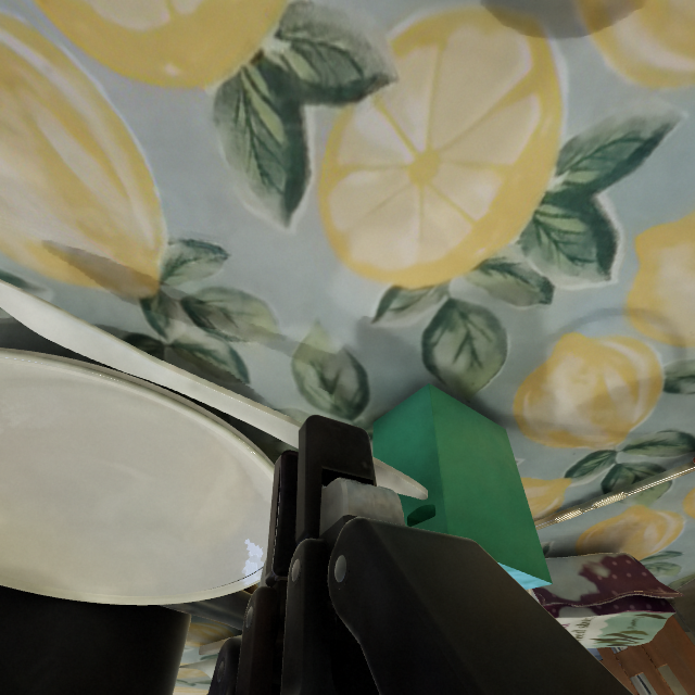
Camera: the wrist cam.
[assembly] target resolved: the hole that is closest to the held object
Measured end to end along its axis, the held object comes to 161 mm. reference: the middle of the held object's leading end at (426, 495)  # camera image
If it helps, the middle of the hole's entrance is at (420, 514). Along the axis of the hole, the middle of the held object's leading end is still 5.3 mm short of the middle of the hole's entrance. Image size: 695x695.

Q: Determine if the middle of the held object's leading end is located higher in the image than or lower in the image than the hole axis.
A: higher
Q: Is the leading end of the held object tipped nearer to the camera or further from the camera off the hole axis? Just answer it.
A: nearer
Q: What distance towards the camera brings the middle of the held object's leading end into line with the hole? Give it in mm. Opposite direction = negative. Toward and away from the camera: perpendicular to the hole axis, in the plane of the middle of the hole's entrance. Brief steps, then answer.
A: Leading end at (426, 495), hole at (420, 514)
Gap along the axis ≈ 5.3 mm
Pushed straight in, it lands at (437, 500)
Its miss has a component of 11.9 px nearer to the camera
Scale that way ≈ 2.01 px/mm
Offset = 11.9 / 2.01 = 5.9 mm
=> -5.9
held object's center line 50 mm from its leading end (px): (297, 434)
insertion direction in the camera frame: [0.80, 0.47, 0.36]
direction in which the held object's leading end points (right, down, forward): [0.87, 0.46, 0.15]
